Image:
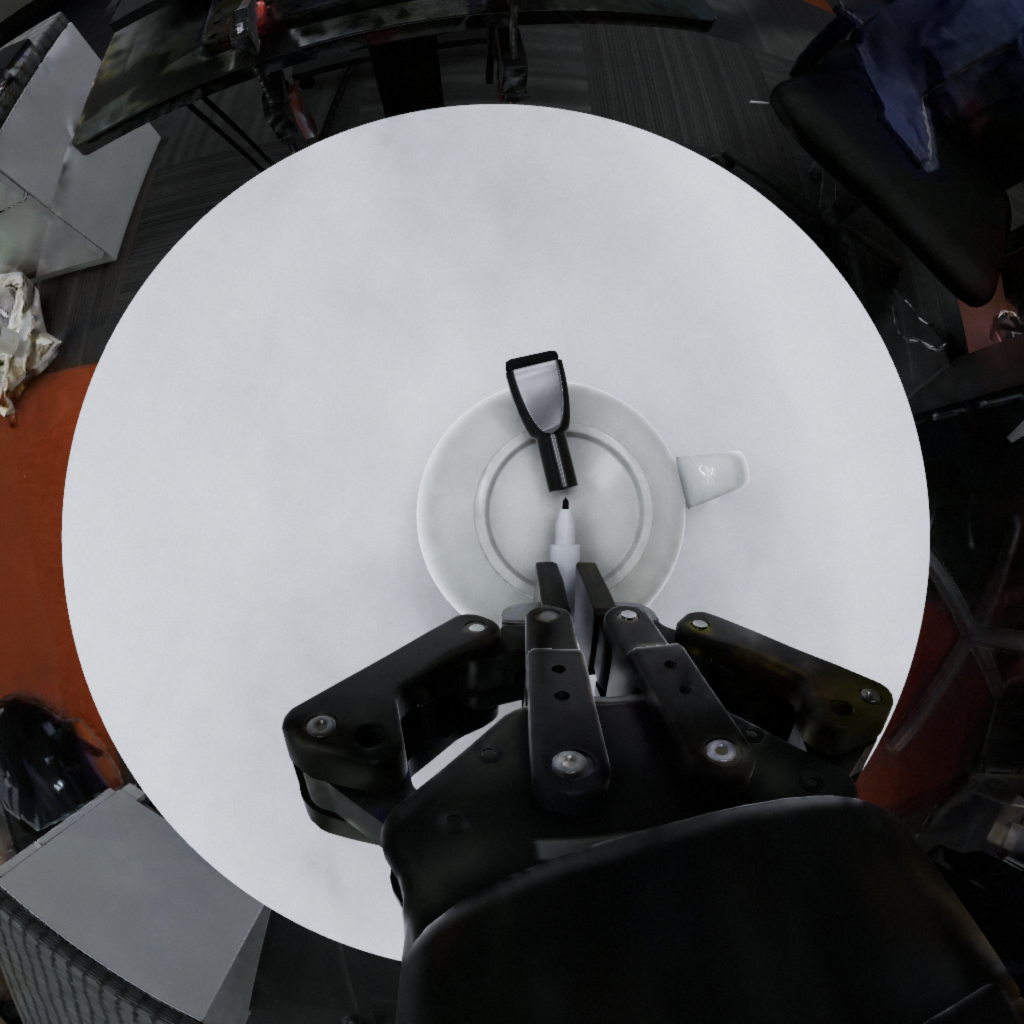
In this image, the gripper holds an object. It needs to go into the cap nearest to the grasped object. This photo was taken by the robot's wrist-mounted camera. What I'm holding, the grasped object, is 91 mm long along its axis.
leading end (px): [565, 497]
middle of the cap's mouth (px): [563, 488]
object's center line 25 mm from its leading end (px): [564, 571]
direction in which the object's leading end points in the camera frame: [0.01, -1.00, -0.01]
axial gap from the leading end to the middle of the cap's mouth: 3 mm
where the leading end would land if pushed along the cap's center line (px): [563, 488]
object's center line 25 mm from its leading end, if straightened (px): [582, 569]
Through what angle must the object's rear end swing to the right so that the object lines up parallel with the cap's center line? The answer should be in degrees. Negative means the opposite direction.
+14
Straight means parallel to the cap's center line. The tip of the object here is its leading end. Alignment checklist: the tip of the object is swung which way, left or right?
right
